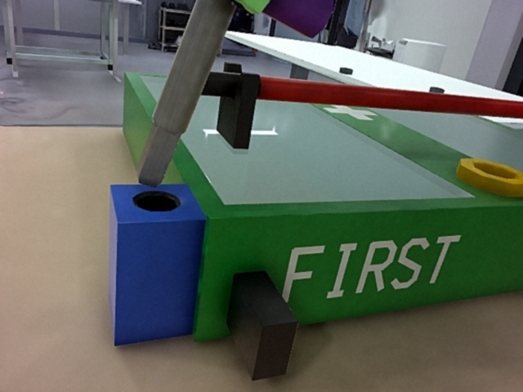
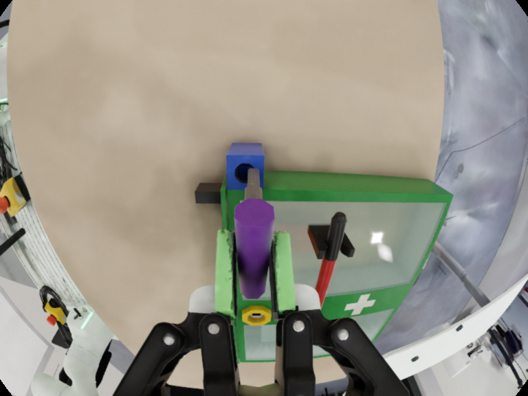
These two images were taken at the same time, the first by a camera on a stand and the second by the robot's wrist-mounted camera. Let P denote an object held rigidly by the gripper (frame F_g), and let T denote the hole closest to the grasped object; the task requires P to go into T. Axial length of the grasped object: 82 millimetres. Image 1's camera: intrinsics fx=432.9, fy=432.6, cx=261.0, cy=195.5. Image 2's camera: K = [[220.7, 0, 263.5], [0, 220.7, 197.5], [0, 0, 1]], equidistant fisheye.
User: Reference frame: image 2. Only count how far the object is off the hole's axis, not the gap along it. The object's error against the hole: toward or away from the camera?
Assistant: Toward
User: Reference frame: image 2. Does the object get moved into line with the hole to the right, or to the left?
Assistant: left
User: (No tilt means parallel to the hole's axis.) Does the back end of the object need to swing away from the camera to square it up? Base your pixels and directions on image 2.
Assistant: No
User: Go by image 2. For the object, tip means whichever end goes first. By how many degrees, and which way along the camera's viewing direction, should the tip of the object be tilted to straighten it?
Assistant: 17° away from the camera
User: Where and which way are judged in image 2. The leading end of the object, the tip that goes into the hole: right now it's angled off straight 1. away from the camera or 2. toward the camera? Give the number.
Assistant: 2
